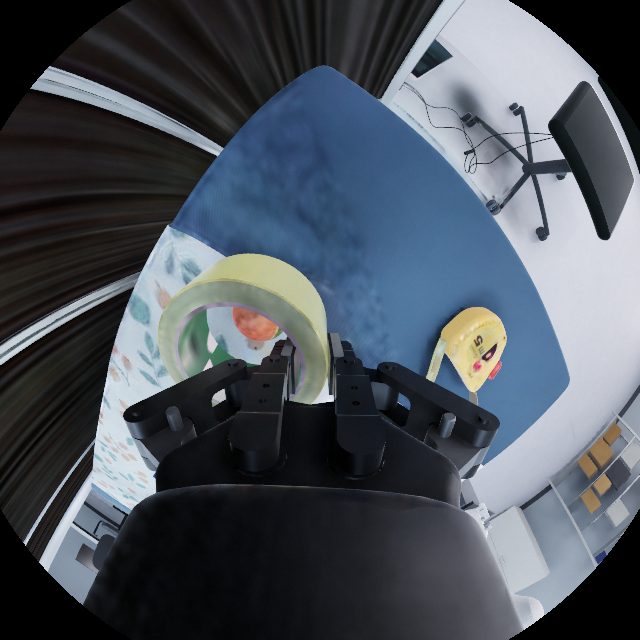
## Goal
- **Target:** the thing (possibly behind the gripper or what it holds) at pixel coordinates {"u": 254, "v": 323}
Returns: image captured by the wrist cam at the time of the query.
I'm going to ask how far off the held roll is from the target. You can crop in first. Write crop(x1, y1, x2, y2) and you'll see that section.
crop(110, 230, 320, 440)
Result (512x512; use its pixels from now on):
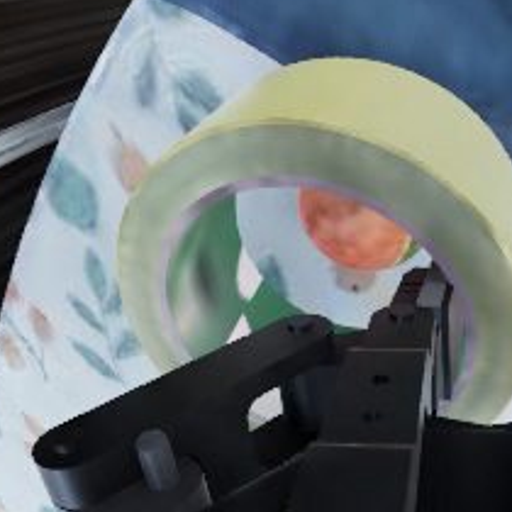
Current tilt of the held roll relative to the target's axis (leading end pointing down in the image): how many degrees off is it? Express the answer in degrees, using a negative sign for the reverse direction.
-6.5
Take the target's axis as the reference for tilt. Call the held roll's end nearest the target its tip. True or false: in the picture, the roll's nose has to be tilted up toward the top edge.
False
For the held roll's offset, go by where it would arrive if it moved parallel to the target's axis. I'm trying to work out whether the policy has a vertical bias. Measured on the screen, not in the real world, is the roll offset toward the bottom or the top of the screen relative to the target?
Top
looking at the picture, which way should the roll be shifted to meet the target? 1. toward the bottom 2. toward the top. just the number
1
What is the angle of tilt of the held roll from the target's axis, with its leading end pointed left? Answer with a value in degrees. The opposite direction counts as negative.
0.1
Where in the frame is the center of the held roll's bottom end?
(351, 229)
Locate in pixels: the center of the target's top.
(351, 227)
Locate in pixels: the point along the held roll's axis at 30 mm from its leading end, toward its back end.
(325, 288)
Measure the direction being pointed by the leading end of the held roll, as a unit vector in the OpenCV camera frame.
[0.00, -0.48, 0.88]
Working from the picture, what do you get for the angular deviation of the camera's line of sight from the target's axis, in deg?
27.4°
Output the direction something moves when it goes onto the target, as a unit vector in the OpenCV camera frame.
[0.01, -0.38, 0.92]
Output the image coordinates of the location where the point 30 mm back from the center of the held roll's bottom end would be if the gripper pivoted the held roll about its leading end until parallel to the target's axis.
(323, 276)
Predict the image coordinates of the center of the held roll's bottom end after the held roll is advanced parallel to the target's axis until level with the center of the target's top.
(357, 219)
